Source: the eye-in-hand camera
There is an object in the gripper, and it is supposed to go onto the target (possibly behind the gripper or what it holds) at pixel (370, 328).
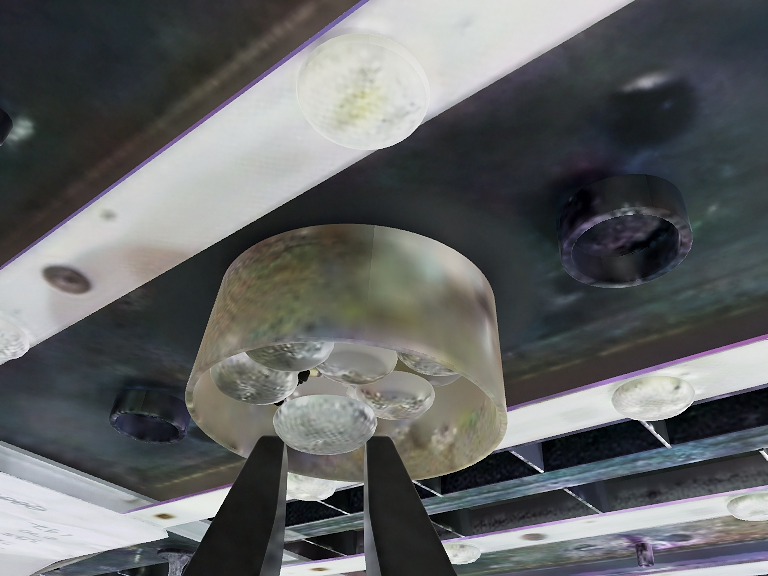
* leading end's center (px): (325,417)
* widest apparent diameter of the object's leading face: 103 px
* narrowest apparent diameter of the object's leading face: 45 px
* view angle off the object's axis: 65°
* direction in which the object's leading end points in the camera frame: [-0.02, -0.81, 0.59]
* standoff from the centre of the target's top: 13.8 mm
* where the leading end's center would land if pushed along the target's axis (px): (335,340)
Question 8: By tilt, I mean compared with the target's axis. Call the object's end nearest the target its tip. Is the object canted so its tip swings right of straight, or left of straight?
Left
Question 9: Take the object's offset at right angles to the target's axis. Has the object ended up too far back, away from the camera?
Yes
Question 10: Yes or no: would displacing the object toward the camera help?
Yes
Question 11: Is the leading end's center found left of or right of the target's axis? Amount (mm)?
5.4 mm left
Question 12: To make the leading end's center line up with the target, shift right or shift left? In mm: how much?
5.4 mm right
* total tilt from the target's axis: 5°
